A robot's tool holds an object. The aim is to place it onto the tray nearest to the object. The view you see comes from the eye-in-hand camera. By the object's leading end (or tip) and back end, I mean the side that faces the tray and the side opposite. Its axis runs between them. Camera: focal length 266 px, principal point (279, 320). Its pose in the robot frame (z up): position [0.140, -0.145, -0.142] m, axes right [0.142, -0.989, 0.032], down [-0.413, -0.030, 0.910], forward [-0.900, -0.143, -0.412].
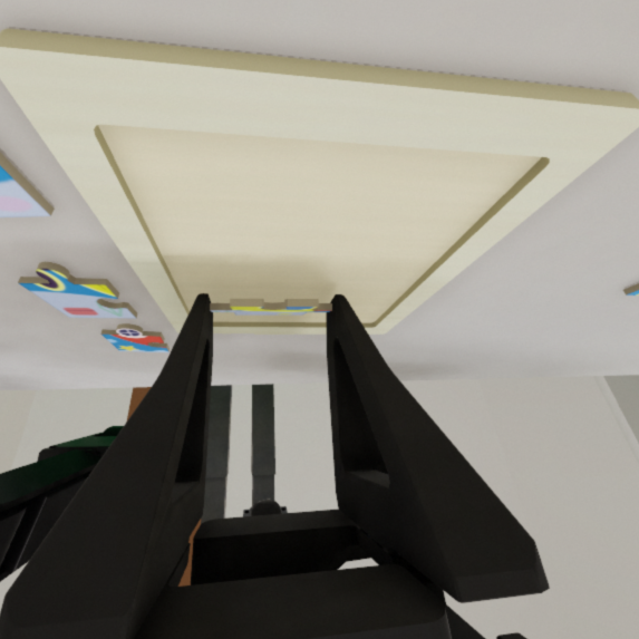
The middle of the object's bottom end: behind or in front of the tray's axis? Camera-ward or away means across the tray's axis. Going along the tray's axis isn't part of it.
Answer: behind

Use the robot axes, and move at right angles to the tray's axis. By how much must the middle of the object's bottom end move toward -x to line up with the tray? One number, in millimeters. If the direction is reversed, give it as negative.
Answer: -16

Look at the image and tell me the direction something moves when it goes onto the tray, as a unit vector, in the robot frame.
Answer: [0.00, 0.00, -1.00]

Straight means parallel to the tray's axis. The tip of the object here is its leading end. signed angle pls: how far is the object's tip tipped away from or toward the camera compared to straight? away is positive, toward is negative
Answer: -20°

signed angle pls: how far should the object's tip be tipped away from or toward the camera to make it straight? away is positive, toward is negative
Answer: +20°

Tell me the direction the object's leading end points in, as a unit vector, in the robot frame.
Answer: [0.34, 0.03, -0.94]

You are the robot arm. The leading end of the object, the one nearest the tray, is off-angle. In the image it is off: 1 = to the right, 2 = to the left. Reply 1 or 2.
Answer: 1

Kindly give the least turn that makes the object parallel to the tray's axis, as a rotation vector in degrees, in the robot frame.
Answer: [-2, 20, 0]
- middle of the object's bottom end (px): (271, 304)
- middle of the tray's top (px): (301, 269)
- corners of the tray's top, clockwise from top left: (90, 111), (552, 148), (373, 323), (193, 321)
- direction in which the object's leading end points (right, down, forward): [-0.01, -1.00, 0.08]
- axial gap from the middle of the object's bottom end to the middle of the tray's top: 5 mm
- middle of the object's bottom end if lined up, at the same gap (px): (302, 283)
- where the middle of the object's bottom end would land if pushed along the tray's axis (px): (271, 292)
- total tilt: 20°
